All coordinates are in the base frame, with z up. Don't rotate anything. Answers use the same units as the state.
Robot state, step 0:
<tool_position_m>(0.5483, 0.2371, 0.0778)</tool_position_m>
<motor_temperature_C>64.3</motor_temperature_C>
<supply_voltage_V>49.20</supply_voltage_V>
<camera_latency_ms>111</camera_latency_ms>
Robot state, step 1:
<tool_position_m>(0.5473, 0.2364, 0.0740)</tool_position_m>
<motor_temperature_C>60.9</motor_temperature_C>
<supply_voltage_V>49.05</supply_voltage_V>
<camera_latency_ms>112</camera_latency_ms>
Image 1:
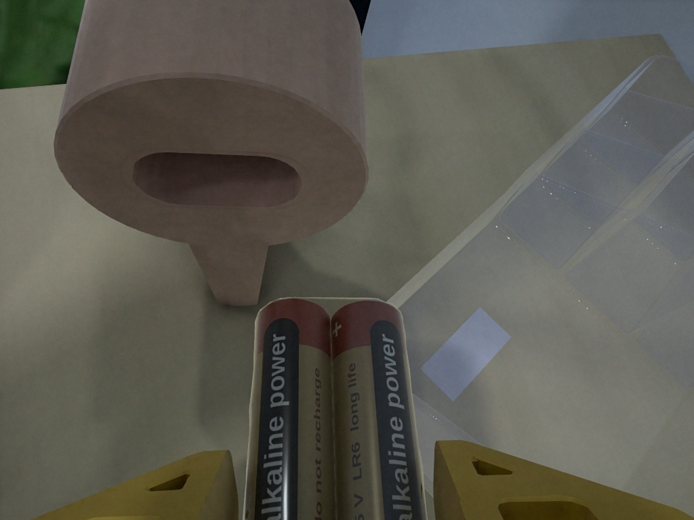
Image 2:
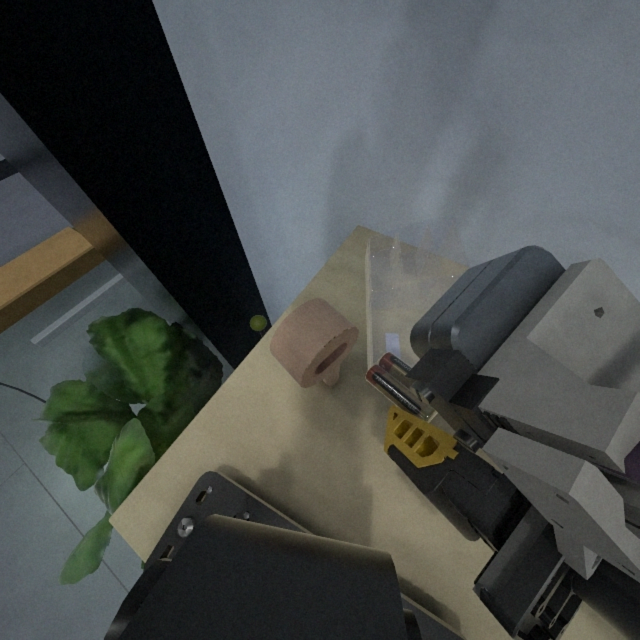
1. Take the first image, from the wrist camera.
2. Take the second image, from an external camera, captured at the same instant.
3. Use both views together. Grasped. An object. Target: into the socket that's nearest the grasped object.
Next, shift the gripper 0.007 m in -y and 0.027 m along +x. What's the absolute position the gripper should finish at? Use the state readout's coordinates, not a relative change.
(0.5743, 0.2294, 0.0740)

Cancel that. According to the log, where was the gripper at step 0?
(0.5483, 0.2371, 0.0778)

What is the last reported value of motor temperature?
60.9 C
